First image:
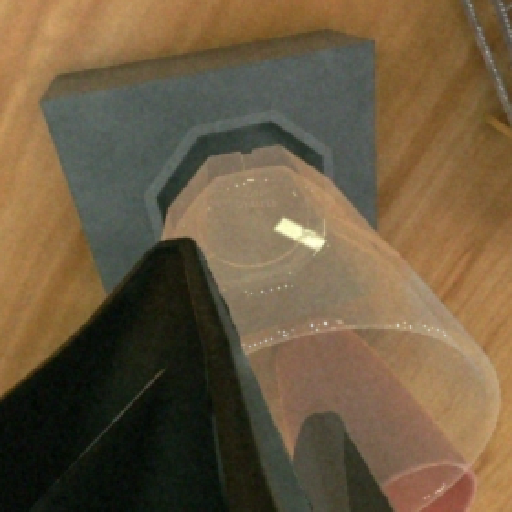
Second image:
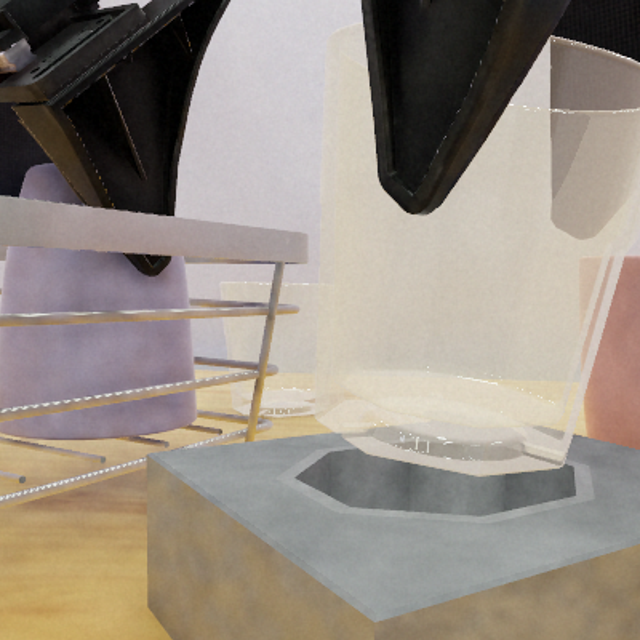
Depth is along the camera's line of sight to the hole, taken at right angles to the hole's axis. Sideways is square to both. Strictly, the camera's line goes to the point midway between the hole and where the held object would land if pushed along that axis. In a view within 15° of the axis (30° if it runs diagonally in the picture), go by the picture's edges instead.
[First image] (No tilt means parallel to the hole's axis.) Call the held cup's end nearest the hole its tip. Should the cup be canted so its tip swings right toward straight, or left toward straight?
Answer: Left
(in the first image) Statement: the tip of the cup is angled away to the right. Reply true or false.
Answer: true
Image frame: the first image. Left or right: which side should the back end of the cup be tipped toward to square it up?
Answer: Right
